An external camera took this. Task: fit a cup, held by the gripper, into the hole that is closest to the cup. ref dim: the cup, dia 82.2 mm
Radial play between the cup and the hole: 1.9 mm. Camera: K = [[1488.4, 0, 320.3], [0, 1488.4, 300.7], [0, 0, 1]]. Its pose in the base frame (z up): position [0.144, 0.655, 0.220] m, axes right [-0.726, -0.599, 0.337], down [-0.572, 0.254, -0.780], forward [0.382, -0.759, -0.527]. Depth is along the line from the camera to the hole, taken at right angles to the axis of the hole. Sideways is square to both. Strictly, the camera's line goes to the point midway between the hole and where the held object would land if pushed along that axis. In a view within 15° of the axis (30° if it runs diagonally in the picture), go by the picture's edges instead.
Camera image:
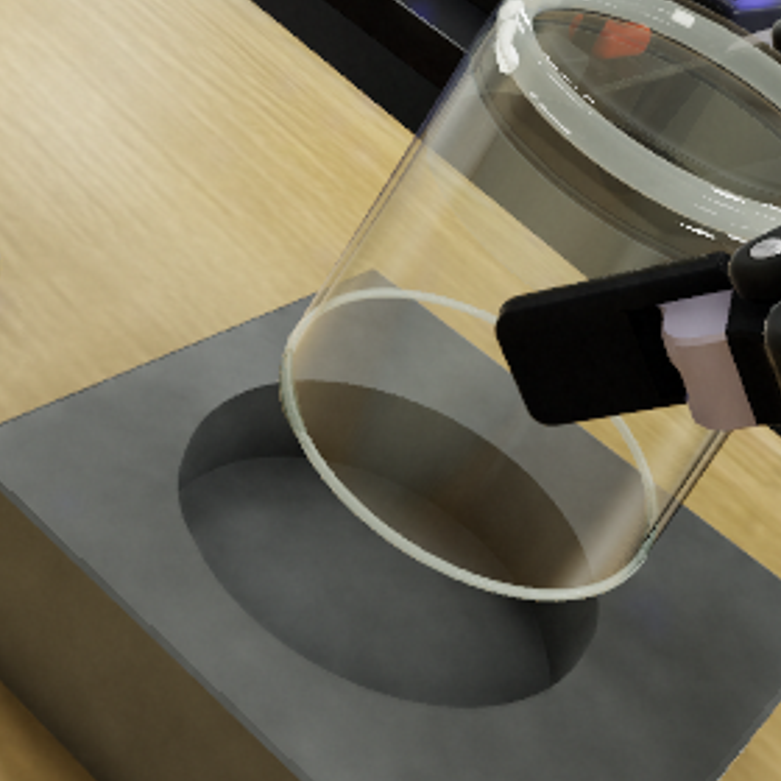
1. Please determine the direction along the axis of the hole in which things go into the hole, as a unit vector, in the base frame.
[0.00, 0.00, -1.00]
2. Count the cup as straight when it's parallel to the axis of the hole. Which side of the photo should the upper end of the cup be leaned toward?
The left.
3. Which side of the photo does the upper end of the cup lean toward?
The right.
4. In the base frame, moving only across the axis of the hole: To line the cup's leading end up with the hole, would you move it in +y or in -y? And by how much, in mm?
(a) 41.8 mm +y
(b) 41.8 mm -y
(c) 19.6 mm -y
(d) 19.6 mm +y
d
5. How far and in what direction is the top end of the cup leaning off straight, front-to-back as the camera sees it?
2° toward the camera
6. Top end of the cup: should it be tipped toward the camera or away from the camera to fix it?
away
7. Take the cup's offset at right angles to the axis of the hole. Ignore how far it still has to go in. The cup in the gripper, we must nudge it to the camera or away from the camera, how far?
To the camera, 19.0 mm.
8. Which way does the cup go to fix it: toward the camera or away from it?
Toward the camera, 19.0 mm.
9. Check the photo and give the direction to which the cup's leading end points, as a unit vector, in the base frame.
[0.08, -0.02, -1.00]
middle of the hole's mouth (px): (392, 528)
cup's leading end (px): (469, 438)
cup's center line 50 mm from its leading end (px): (592, 251)
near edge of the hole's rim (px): (316, 669)
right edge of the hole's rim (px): (594, 637)
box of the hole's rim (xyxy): [177, 380, 598, 707]
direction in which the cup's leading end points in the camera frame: [-0.39, 0.73, 0.57]
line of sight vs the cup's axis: 54°
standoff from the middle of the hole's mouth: 14.1 mm
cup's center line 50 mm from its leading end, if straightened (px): (577, 237)
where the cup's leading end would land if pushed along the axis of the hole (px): (442, 488)
